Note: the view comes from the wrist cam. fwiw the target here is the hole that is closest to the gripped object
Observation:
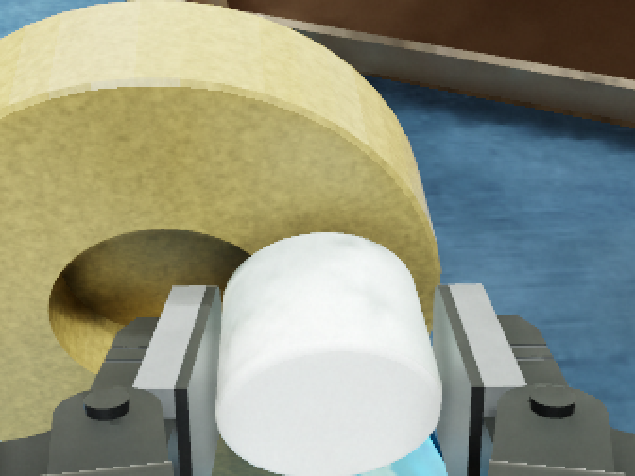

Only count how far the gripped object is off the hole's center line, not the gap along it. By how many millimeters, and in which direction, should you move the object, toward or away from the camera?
5 mm away from the camera
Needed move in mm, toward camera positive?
-5 mm
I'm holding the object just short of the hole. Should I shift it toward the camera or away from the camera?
I should shift it away from the camera.
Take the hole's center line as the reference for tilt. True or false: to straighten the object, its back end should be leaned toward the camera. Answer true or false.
true
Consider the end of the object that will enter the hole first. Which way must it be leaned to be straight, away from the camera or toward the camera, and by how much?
Away from the camera, 2°
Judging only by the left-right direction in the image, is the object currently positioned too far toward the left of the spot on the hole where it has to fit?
No
